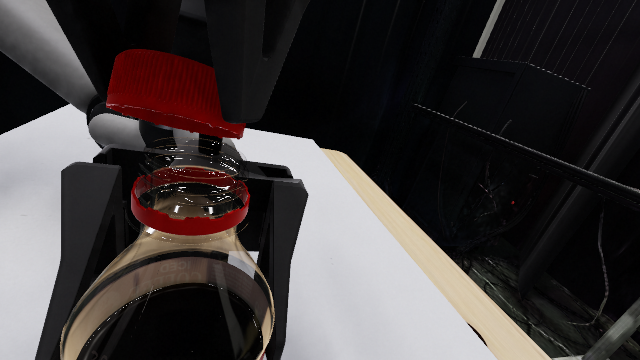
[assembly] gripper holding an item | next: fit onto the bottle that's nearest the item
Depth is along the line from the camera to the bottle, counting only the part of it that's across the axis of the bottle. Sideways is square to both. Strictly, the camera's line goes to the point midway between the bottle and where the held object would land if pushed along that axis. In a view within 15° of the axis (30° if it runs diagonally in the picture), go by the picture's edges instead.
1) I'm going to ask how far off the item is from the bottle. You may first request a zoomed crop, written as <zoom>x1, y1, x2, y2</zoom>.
<zoom>30, 0, 340, 310</zoom>
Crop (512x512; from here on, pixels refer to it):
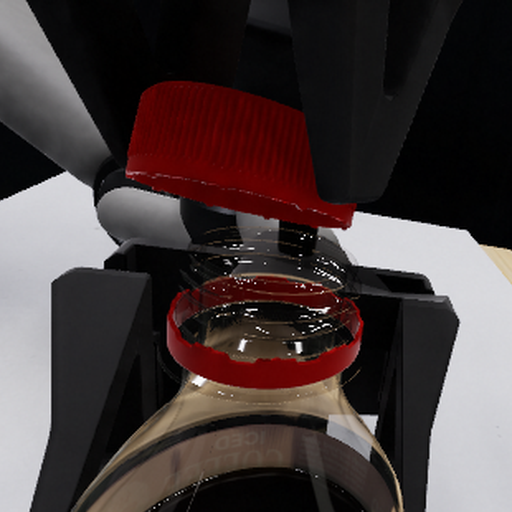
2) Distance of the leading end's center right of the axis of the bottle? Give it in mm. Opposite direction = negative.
-4.7
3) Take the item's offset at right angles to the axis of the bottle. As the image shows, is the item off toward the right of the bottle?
No
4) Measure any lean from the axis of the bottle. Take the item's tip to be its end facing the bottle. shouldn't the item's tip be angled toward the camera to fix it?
no
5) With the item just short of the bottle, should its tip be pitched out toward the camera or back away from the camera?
Back away from the camera
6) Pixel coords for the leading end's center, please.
[249, 207]
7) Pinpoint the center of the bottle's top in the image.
[279, 252]
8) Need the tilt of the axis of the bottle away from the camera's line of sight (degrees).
68.3
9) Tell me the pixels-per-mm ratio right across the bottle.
6.8
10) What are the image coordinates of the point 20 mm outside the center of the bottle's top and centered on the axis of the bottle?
[291, 123]
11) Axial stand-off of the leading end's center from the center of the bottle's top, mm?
6.9 mm
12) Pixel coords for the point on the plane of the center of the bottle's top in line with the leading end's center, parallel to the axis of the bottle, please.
[246, 250]
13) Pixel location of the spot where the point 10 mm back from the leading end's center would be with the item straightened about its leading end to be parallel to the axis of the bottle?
[253, 139]
